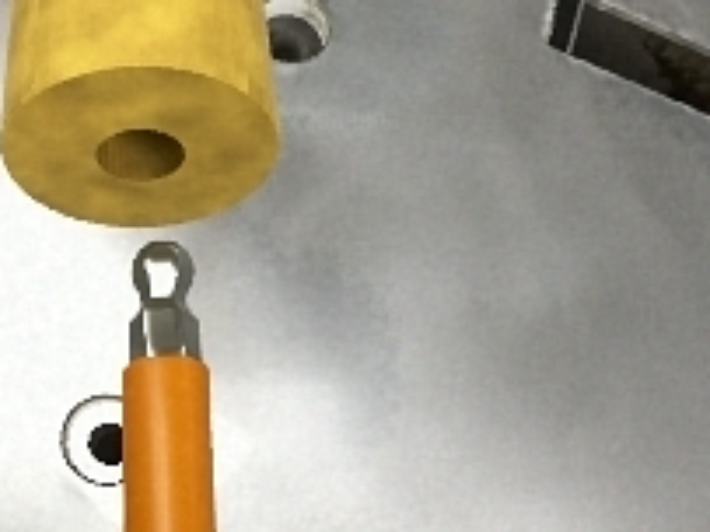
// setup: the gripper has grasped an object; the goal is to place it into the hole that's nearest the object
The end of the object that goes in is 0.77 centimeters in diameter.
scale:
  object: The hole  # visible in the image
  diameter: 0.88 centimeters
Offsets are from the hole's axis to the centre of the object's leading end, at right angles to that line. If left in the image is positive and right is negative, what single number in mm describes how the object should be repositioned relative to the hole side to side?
+1.9 mm
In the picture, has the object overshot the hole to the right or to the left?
It has overshot to the right.
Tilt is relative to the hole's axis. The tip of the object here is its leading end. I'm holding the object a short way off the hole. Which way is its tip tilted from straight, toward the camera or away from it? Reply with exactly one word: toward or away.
toward
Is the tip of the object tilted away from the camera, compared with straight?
No
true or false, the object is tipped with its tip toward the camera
true
